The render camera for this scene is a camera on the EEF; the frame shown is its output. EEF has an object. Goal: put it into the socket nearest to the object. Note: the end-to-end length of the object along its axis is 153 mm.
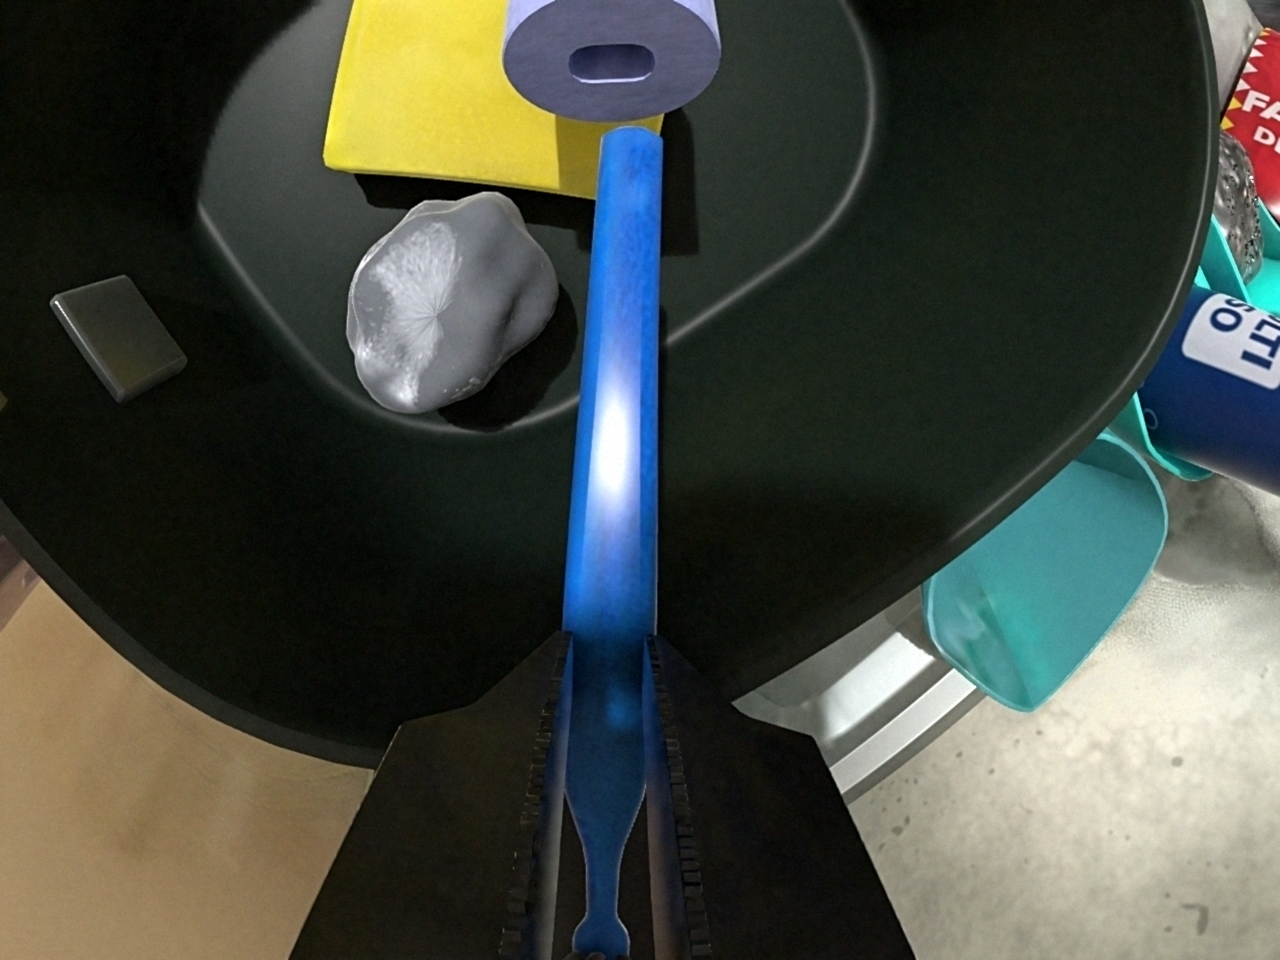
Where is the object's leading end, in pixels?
x=632, y=132

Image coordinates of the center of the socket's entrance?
x=611, y=63

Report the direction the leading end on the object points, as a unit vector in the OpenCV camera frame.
[0.04, -1.00, -0.04]

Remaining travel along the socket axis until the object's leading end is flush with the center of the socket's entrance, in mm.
13.8 mm

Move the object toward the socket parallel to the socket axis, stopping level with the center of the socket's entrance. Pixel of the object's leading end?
x=629, y=65

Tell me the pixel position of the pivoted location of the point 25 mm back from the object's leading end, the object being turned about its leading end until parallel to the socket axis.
x=638, y=285

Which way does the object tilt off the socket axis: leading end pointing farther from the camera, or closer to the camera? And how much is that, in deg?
4° closer

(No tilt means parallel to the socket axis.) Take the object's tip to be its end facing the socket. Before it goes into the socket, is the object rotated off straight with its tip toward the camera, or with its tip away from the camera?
It's rotated with its tip toward the camera.

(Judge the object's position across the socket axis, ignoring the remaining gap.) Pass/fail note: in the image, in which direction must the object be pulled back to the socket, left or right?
Left

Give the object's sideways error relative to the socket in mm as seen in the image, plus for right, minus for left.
+2.8 mm

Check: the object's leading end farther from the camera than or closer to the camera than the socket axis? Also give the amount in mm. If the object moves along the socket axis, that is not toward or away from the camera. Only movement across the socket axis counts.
0.5 mm farther

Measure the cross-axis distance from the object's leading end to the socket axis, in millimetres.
2.8
